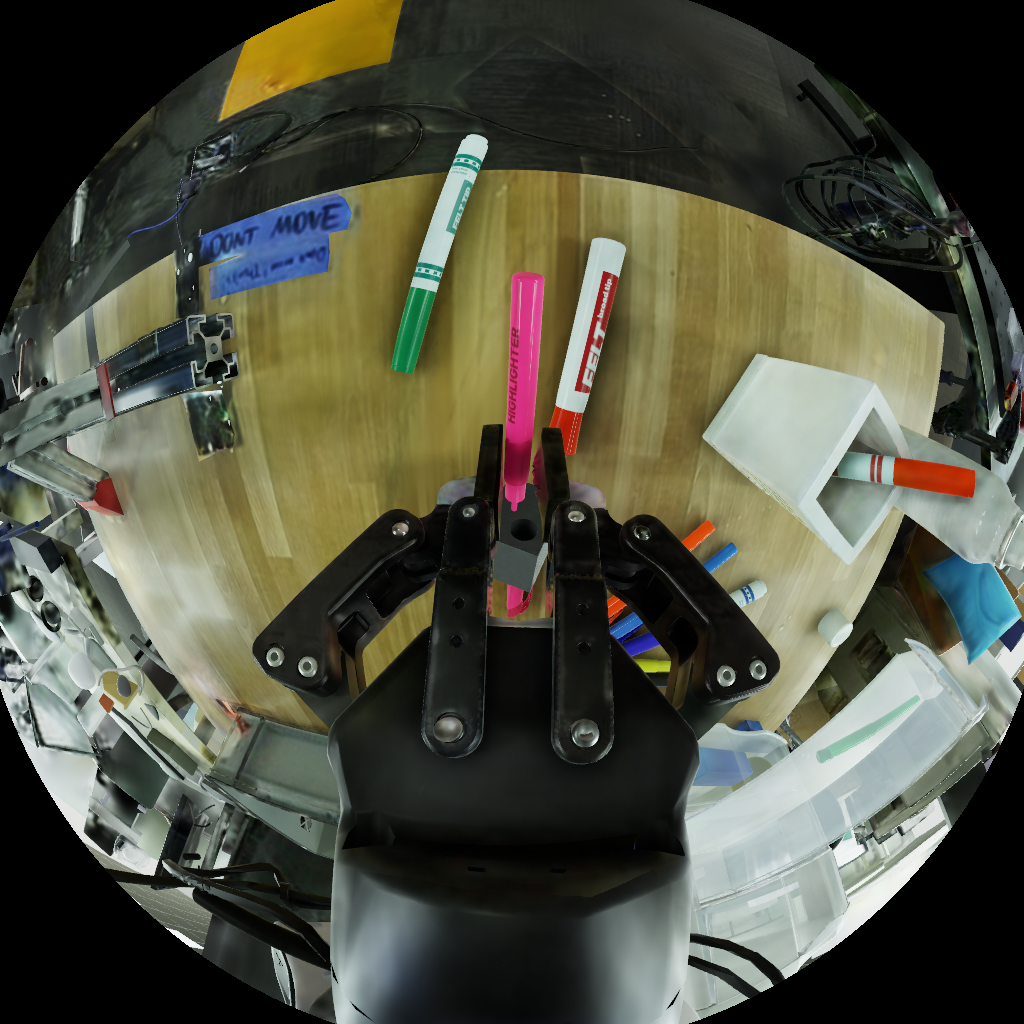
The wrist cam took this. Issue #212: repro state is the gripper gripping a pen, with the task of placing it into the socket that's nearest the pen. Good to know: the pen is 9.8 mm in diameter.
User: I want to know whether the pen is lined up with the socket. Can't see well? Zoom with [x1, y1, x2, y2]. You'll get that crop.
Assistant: [460, 440, 580, 560]
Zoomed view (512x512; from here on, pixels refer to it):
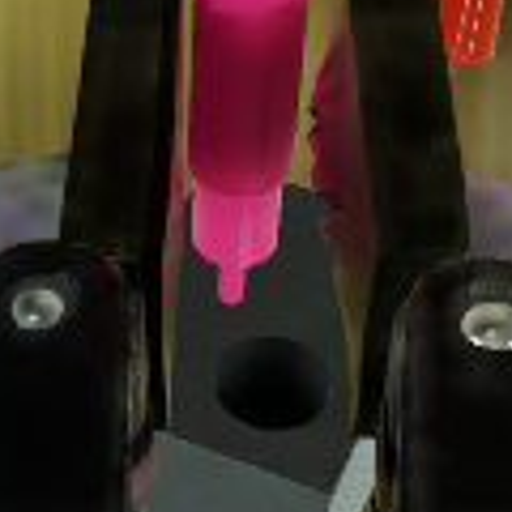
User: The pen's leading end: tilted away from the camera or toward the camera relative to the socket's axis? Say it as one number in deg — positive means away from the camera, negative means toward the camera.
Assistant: 0
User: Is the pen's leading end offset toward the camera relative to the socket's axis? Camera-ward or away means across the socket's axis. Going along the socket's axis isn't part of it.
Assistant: no
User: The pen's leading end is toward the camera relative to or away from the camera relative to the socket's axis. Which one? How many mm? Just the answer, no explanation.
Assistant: away, 1.6 mm
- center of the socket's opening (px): (272, 382)
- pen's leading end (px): (230, 300)
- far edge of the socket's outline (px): (277, 336)
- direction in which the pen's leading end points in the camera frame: [-0.04, 0.64, 0.77]
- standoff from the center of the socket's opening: 10.5 mm
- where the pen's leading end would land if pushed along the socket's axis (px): (224, 364)
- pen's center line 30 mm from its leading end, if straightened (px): (253, 77)
